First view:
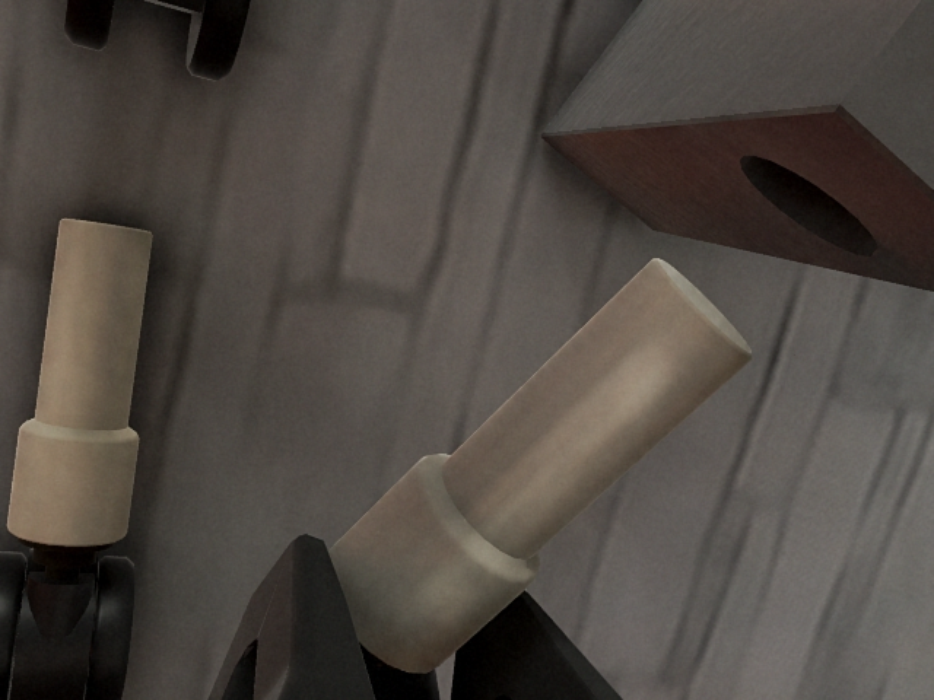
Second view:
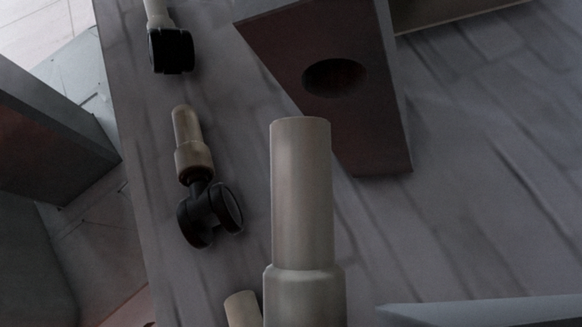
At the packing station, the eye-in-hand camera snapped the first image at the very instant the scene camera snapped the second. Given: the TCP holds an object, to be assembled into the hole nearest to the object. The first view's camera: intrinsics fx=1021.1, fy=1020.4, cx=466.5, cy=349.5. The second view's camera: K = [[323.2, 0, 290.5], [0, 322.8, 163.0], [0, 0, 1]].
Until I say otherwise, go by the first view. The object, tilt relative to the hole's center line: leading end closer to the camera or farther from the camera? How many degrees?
closer, 12°
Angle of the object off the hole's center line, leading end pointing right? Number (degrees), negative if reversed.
9
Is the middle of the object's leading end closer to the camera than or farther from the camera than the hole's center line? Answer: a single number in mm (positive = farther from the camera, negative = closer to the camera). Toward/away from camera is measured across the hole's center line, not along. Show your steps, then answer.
The first view: leading end at (705, 305), hole at (807, 206)
The second view: leading end at (300, 123), hole at (334, 80)
Let g be the gap along the axis, d the offset away from the first view's camera, and s the offset to the right in the first view
s ≈ -2.2 mm
In the first view it looks 15.0 mm out along the axis: 0.97 g + 0.24 d = 15.0
In the second view it looks -9.2 mm across the axis (right is positive): 0.61 d + 0.79 s = -9.2
Solving: g = 18.5 mm, d = -12.2 mm
=> -12.2
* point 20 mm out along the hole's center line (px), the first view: (705, 335)
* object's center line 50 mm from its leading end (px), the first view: (412, 579)
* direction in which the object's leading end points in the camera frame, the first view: [0.67, -0.68, -0.29]
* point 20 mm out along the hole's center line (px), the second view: (336, 140)
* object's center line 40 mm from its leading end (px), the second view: (304, 281)
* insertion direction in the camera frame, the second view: [0.02, -0.93, 0.36]
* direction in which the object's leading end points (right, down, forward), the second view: [-0.02, -0.99, 0.10]
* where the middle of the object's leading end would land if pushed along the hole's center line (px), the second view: (300, 64)
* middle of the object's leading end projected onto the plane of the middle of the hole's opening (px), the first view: (808, 174)
